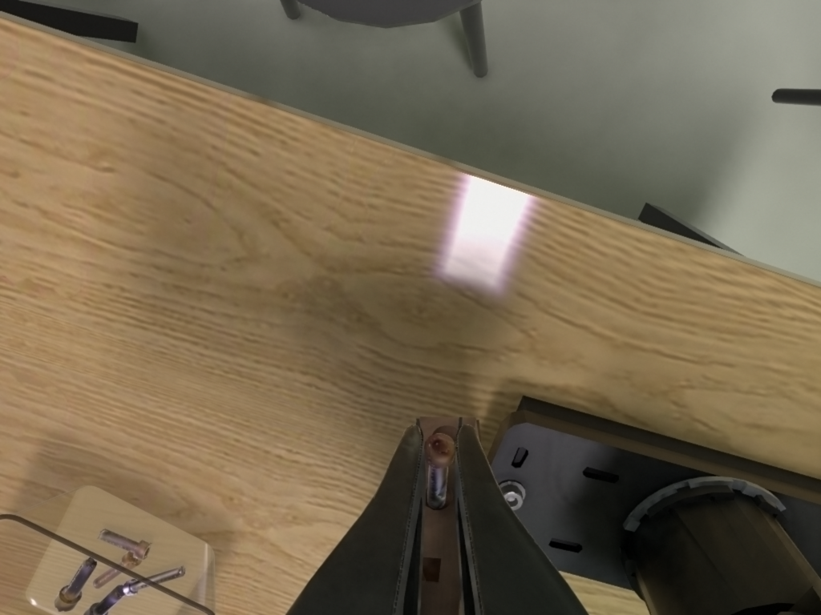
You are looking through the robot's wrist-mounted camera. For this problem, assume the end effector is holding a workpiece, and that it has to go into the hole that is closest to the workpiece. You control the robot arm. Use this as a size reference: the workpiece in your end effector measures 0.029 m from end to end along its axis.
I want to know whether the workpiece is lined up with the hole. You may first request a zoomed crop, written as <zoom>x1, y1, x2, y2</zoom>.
<zoom>370, 420, 490, 540</zoom>
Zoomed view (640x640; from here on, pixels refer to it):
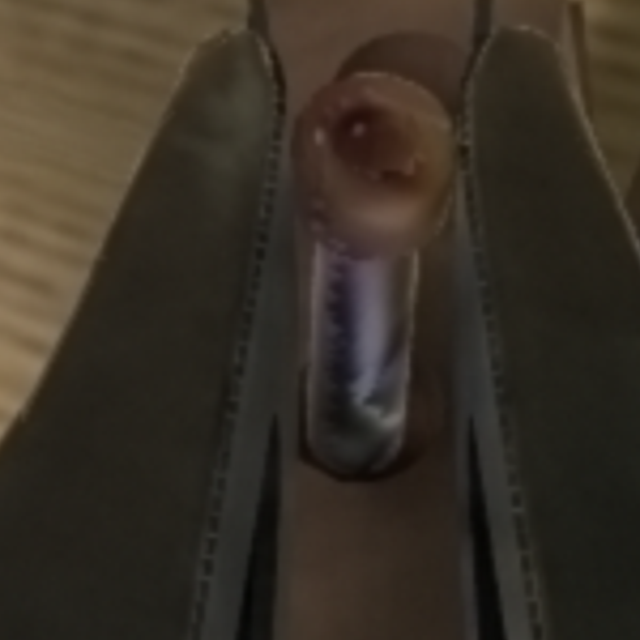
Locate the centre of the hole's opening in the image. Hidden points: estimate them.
(362, 409)
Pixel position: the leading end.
(355, 436)
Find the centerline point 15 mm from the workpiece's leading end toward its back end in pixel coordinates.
(362, 286)
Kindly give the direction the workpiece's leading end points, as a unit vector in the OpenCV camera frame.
[0.00, 0.76, 0.64]
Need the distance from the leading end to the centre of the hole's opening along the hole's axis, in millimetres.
2.3
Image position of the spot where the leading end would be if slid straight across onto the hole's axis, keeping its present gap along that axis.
(357, 388)
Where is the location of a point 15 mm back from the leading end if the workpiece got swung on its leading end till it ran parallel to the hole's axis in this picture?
(318, 286)
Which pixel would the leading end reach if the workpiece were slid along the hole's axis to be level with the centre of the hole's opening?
(360, 457)
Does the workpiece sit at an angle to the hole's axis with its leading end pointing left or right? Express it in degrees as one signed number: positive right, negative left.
-9
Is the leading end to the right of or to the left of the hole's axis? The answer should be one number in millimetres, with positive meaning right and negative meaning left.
-0.8
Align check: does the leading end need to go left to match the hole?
No
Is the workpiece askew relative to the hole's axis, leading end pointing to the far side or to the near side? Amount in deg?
2 deg to the far side
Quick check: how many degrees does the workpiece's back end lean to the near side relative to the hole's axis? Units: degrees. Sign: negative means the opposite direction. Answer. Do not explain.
2
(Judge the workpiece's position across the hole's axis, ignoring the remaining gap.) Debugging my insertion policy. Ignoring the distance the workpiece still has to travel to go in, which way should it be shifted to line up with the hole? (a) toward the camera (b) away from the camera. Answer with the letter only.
b
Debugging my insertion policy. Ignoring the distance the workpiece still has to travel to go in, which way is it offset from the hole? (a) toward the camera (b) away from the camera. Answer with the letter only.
a
